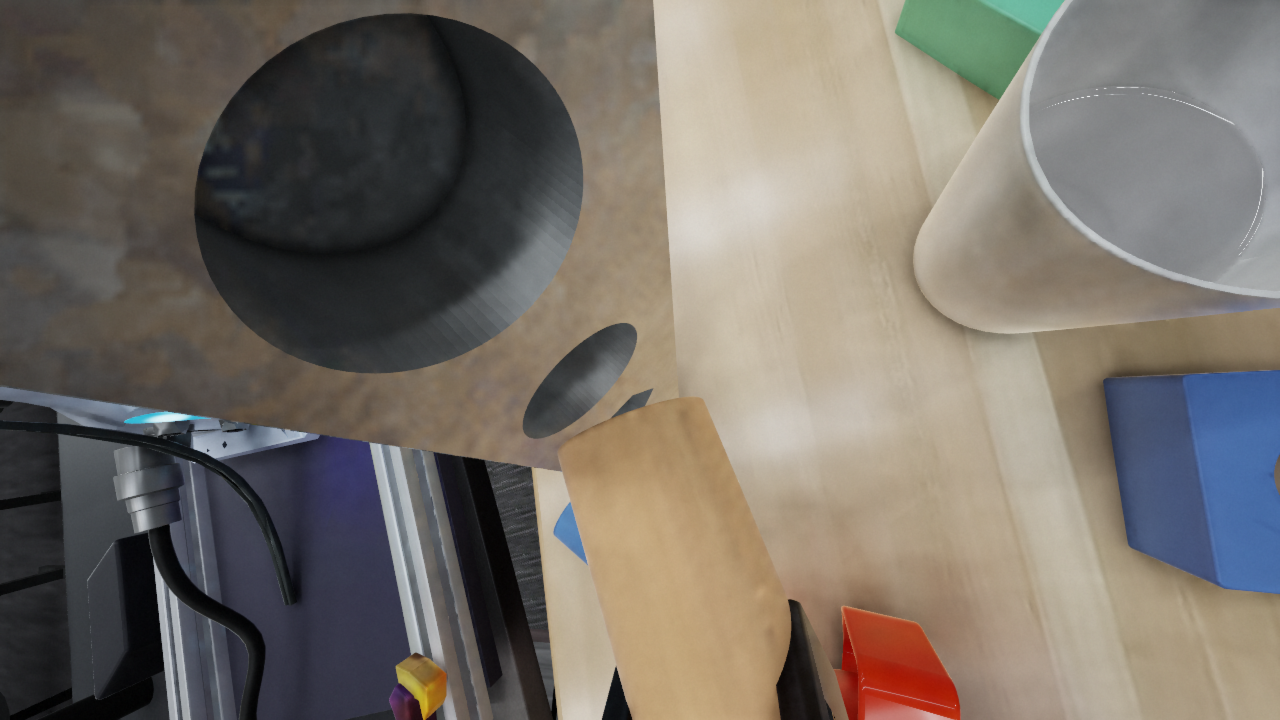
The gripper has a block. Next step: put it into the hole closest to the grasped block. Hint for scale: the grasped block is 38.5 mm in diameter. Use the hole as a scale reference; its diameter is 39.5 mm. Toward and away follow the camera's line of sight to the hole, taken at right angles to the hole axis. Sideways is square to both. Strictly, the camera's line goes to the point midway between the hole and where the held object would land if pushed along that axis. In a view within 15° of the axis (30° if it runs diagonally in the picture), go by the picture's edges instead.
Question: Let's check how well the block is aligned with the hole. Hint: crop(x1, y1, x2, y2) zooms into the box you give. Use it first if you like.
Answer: crop(430, 170, 980, 720)
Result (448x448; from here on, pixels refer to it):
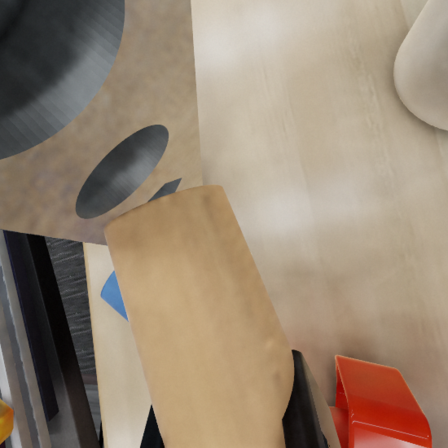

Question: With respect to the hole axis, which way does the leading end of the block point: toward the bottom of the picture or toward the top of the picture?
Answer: Up

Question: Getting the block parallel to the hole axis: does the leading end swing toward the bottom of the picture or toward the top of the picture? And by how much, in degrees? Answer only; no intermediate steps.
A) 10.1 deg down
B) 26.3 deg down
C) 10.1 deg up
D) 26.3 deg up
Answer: B
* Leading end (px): (164, 209)
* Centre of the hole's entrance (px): (126, 173)
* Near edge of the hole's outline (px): (106, 154)
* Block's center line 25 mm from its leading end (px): (194, 293)
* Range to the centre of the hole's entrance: 10.3 cm
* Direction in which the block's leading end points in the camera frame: [-0.34, -0.89, 0.32]
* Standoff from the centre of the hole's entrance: 17.0 mm
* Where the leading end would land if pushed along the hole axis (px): (126, 172)
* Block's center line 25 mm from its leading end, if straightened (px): (227, 270)
